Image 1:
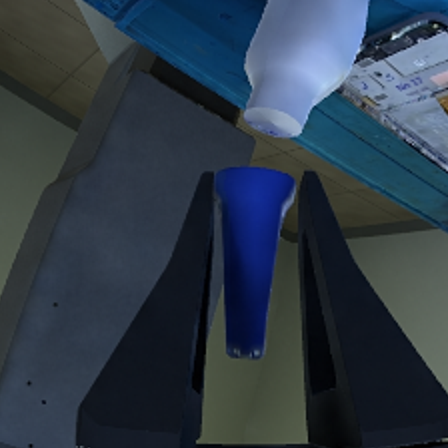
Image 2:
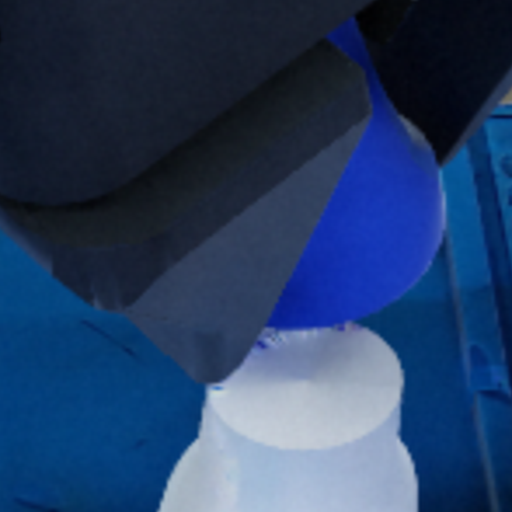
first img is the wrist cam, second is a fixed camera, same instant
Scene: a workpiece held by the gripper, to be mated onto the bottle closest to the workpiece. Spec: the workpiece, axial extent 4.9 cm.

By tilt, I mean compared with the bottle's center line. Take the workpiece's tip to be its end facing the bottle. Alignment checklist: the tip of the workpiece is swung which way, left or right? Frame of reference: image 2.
right
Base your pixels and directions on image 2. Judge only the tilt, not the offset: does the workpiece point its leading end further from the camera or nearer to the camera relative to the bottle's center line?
Further
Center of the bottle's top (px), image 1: x=272, y=123
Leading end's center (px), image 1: x=255, y=179
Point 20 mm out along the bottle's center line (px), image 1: x=255, y=184
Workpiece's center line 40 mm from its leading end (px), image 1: x=244, y=323
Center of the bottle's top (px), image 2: x=306, y=381
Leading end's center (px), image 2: x=317, y=235
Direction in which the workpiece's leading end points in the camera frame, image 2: [0.00, 0.66, 0.75]
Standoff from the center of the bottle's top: 0.0185 m
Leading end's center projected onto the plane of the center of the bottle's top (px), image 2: x=312, y=381
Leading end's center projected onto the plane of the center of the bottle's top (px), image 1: x=271, y=122
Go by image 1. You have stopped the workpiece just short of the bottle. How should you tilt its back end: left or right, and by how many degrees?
Left, 11°
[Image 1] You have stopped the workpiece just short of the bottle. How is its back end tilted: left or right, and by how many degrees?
Right, 11°
